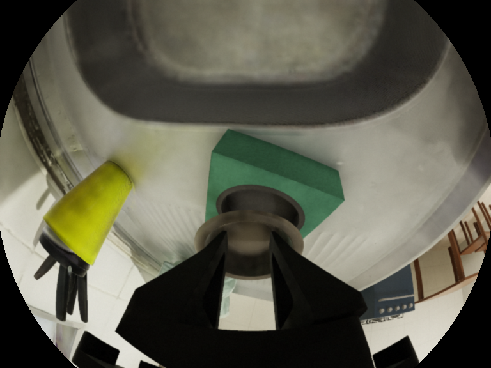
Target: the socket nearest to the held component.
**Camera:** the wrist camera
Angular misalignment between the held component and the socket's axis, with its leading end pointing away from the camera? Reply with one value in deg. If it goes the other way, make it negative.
17.6
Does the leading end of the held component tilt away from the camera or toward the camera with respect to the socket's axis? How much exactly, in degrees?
Away, 17.6 degrees
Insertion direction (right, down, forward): [0.24, -0.69, 0.68]
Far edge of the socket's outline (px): x=254, y=235
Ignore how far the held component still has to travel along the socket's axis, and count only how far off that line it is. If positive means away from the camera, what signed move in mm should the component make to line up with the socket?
-10 mm
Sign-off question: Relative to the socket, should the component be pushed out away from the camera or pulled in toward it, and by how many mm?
In toward the camera, 10 mm
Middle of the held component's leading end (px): x=249, y=234
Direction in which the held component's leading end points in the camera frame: [0.05, -0.48, 0.88]
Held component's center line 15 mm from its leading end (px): x=248, y=251
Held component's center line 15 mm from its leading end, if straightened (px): x=243, y=253
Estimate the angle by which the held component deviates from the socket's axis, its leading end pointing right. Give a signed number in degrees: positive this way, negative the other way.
-9.3
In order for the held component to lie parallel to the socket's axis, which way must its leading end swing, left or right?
Right
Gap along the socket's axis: 10 mm
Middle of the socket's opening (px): x=259, y=217
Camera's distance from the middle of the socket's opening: 11.9 cm
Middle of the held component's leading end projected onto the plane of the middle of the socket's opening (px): x=252, y=223
